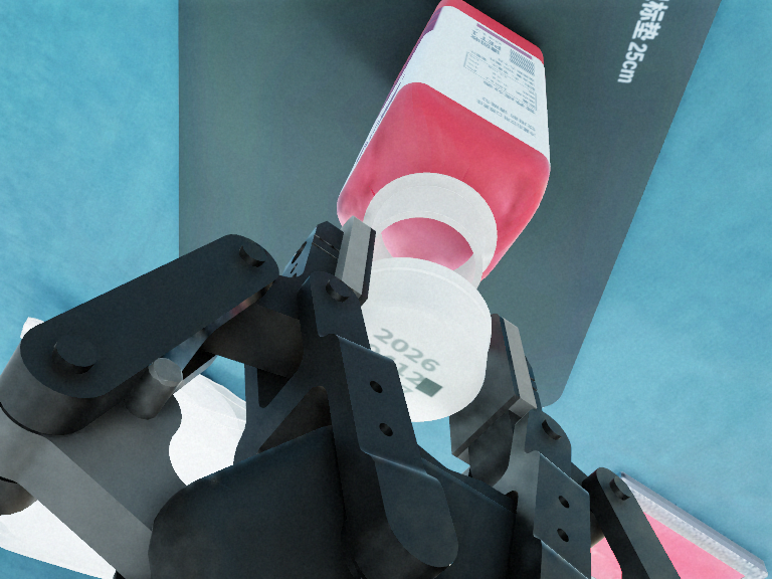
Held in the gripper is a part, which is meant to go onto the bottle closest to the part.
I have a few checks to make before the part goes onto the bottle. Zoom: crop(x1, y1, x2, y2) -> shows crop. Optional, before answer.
crop(270, 140, 530, 400)
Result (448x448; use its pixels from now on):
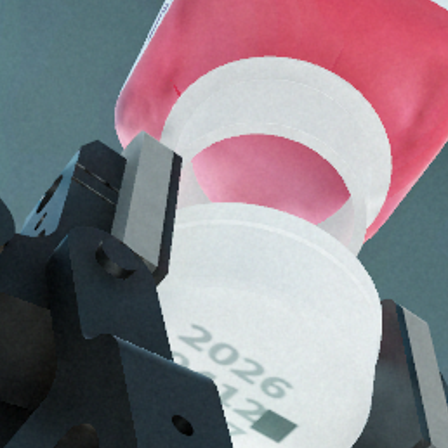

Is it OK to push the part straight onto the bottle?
Not yet. Swing the part's tail end 7° toward the camera, pivoting on its leading end. Then push it straight on.
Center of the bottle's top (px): (261, 216)
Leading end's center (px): (242, 310)
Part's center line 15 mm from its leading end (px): (225, 384)
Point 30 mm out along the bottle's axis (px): (237, 325)
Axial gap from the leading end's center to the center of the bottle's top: 26 mm
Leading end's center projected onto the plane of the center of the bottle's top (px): (263, 217)
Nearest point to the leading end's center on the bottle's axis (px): (240, 309)
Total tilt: 7°
